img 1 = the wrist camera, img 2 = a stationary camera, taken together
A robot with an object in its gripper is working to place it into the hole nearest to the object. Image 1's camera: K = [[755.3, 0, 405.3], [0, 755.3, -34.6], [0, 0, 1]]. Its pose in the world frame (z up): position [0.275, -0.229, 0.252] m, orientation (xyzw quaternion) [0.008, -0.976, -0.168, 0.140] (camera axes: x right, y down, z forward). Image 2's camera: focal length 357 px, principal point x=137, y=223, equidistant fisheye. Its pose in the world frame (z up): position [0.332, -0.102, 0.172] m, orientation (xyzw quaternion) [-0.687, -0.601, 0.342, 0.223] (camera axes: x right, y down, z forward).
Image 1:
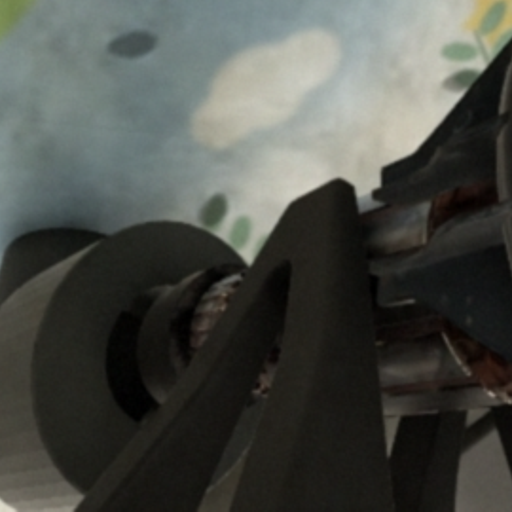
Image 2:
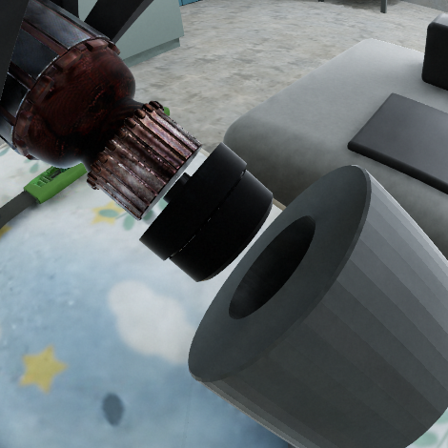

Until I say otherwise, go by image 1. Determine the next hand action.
Swing the object's rear end 2° up in the image, pivoting on its leading end. Then push it straight in.
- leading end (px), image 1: x=189, y=344
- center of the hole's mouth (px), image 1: x=167, y=353
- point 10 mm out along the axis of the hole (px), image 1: x=189, y=346
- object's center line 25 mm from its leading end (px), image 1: x=252, y=330
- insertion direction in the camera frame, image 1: [-0.68, 0.45, 0.58]
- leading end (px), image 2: x=237, y=240
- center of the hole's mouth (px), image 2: x=270, y=266
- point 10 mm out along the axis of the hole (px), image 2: x=238, y=239
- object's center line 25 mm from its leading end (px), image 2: x=153, y=168
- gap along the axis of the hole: 10.1 mm
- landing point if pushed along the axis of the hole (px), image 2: x=269, y=267
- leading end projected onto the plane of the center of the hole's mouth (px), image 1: x=167, y=351
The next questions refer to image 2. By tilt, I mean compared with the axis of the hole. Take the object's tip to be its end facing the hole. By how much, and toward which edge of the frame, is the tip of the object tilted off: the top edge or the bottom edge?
2° toward the bottom edge
